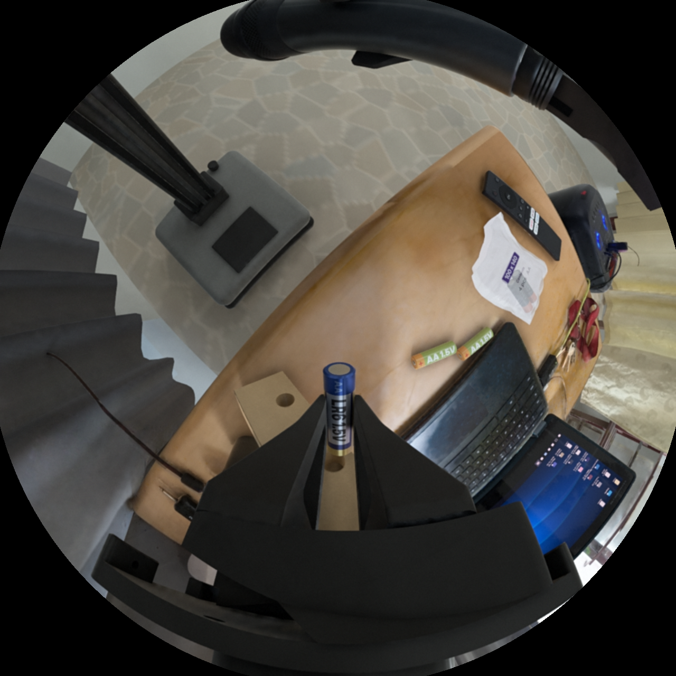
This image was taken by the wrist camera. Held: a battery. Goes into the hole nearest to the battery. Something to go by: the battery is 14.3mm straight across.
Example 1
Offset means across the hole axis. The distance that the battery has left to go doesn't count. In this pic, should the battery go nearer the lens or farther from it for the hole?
Farther
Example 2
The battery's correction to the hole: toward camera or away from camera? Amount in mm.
Away from camera, 2.1 mm.
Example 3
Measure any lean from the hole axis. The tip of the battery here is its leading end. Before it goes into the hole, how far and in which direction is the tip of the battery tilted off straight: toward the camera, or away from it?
10° toward the camera
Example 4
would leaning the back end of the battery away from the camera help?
no
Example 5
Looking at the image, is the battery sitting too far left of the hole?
No
